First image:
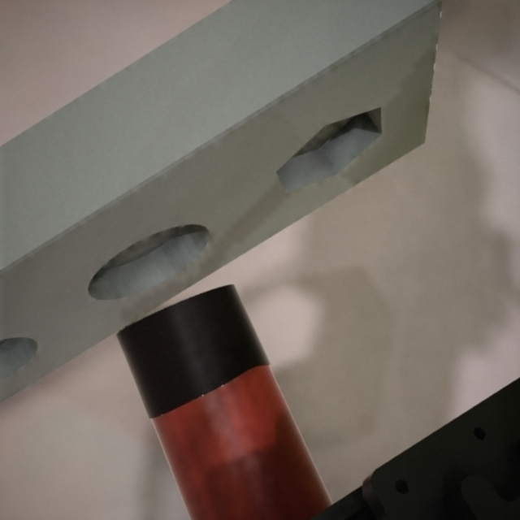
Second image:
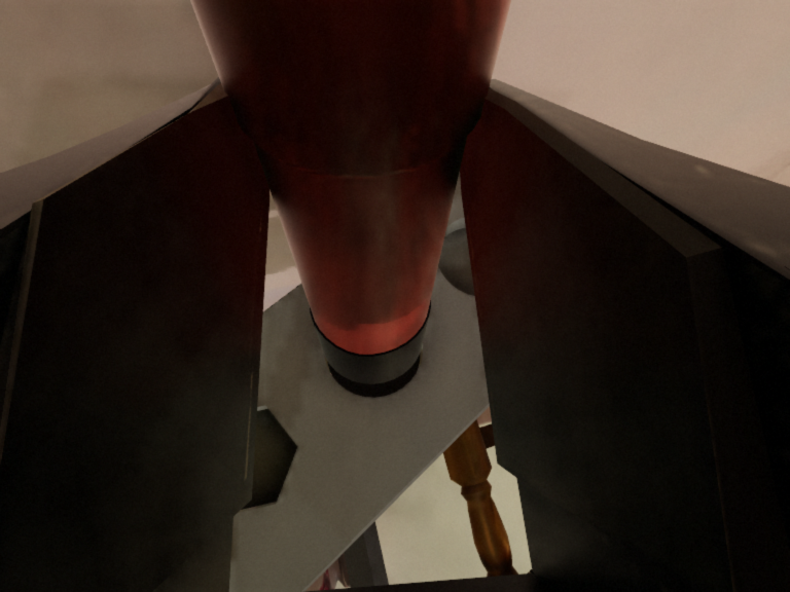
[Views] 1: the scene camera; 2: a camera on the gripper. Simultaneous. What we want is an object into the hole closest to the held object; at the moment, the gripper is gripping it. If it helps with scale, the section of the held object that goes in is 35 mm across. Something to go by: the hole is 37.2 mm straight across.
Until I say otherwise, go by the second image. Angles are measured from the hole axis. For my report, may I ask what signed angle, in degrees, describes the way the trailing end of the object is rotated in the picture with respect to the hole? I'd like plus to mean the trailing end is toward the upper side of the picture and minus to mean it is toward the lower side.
+12°
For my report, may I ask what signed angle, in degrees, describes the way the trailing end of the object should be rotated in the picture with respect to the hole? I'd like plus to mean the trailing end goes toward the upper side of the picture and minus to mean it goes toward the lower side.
-12°
